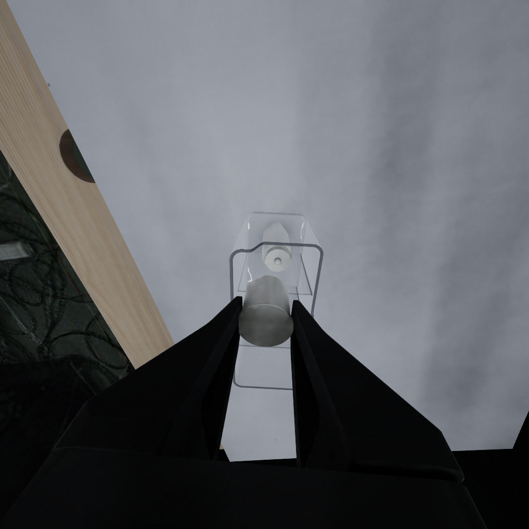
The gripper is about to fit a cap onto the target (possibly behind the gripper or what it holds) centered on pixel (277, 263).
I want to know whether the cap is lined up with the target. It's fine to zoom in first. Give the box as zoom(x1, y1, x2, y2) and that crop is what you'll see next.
zoom(210, 230, 320, 340)
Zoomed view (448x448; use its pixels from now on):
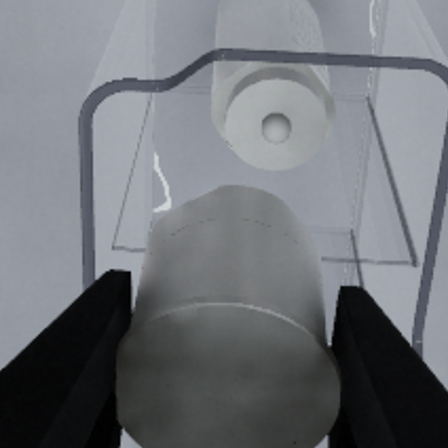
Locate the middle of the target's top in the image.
(276, 135)
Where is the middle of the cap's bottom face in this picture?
(233, 258)
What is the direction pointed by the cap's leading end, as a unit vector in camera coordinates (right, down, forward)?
[0.05, -0.49, 0.87]
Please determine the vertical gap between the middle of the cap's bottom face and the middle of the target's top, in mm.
46.2 mm
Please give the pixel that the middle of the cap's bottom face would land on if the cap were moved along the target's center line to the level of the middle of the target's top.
(238, 118)
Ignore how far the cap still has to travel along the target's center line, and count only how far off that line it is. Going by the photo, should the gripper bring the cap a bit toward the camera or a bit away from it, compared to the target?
A bit away from the camera, 3.4 mm.
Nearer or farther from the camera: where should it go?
farther
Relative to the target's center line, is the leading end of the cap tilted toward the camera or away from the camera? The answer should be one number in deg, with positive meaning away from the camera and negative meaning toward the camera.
-3
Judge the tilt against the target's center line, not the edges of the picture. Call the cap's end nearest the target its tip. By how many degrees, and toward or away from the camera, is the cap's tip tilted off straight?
3 degrees, toward the camera.
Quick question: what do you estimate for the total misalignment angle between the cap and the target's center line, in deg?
3 degrees
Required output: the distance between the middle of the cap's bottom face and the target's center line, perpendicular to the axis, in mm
7.7 mm
